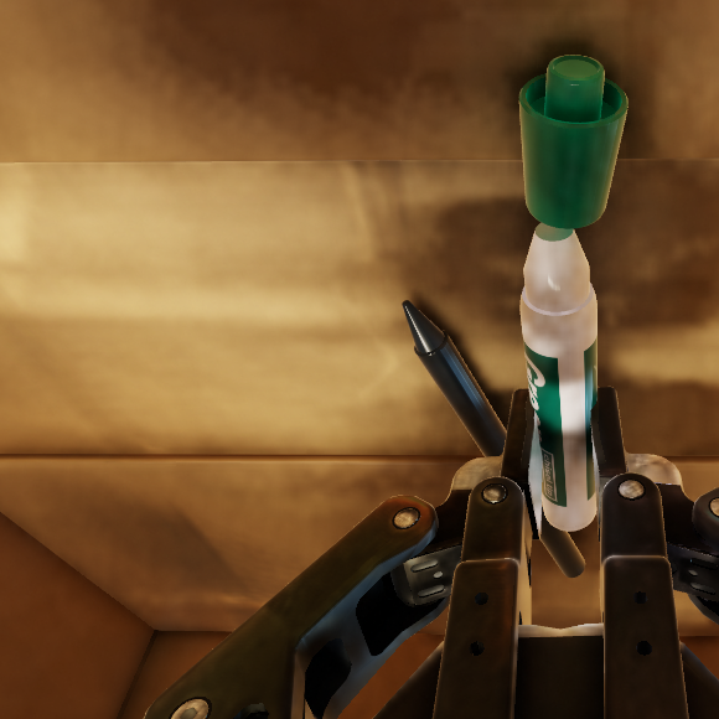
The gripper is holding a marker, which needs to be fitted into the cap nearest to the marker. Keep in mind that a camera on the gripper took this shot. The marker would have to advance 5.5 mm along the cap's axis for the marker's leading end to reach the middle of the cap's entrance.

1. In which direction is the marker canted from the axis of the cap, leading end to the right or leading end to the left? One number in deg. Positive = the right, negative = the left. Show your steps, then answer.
Leading end at (554, 230)
50 mm back along its center line: (563, 390)
If it were straight, that would be at (545, 377)
The difference has a component of 19.1 px to the right
At about 3.77 px/mm, that's 19.1 / 3.77 = 5.1 mm
Its back end leans asin(5.1 / 50) = 6° that way, so its leading end points to the left
So: -6

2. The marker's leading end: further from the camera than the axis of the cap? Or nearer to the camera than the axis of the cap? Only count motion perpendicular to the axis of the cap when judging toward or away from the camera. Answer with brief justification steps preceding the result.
Leading end at (554, 230), cap at (565, 204)
Gap along the axis ≈ 5.5 mm
Pushed straight in, it lands at (555, 208)
Its miss has a component of 5.4 px nearer to the camera
Scale that way ≈ 3.06 px/mm
Offset = 5.4 / 3.06 = 1.8 mm
So: nearer

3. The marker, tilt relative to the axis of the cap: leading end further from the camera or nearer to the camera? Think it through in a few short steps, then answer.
Leading end at (554, 230)
50 mm back along its center line: (563, 390)
If it were straight, that would be at (545, 377)
The difference has a component of 12.6 px nearer to the camera
At about 3.01 px/mm, that's 12.6 / 3.01 = 4.2 mm
Its back end leans asin(4.2 / 50) = 5° that way, so its leading end points further from the camera
So: further

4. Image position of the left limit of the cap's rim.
(529, 201)

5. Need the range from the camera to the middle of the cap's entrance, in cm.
13.1 cm
